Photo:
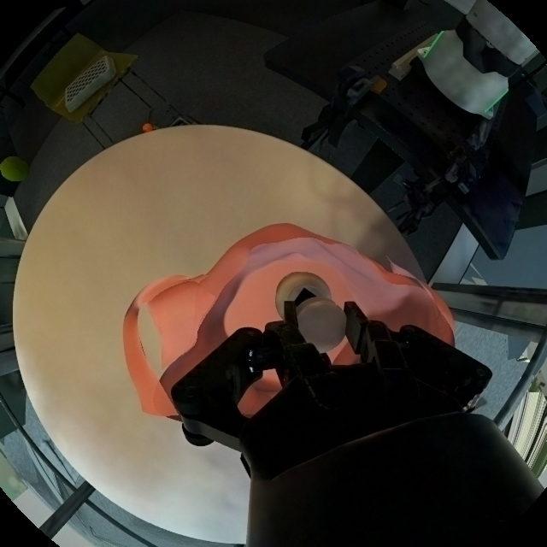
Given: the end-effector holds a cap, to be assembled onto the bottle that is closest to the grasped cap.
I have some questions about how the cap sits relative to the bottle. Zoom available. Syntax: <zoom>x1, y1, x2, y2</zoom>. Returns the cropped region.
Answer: <zoom>260, 280, 360, 380</zoom>
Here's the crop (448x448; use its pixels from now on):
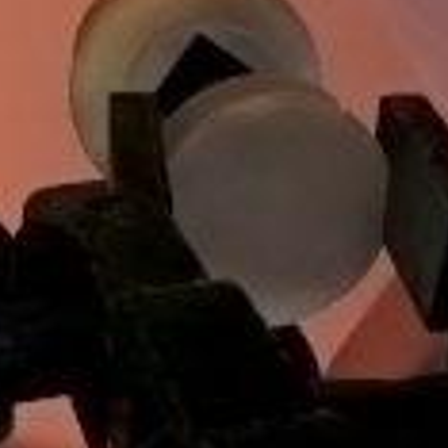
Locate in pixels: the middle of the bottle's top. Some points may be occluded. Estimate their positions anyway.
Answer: (210, 106)
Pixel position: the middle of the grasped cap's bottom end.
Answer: (256, 188)
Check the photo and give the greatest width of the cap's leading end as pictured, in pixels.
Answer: 239 px
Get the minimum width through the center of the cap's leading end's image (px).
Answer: 213 px
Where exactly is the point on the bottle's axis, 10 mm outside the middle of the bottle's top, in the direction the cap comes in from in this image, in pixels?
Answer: (217, 114)
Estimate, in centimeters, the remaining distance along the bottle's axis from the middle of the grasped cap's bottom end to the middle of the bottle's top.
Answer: Hard to tell from nearly end-on: probably 3.10 to 5.20 cm. A side view would settle it.
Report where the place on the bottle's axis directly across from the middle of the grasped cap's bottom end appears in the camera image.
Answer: (235, 136)
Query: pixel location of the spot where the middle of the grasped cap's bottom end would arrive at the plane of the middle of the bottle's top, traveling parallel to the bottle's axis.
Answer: (228, 151)
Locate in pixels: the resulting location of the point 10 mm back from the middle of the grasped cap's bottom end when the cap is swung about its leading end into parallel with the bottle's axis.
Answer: (266, 202)
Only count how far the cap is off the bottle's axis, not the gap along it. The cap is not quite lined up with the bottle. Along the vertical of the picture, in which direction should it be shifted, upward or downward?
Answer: Upward
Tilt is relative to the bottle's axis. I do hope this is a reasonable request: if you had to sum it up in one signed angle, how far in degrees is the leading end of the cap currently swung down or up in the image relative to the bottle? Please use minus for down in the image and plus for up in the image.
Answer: +9°
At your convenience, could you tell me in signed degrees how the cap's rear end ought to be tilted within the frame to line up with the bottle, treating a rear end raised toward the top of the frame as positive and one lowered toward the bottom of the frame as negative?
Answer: +9°
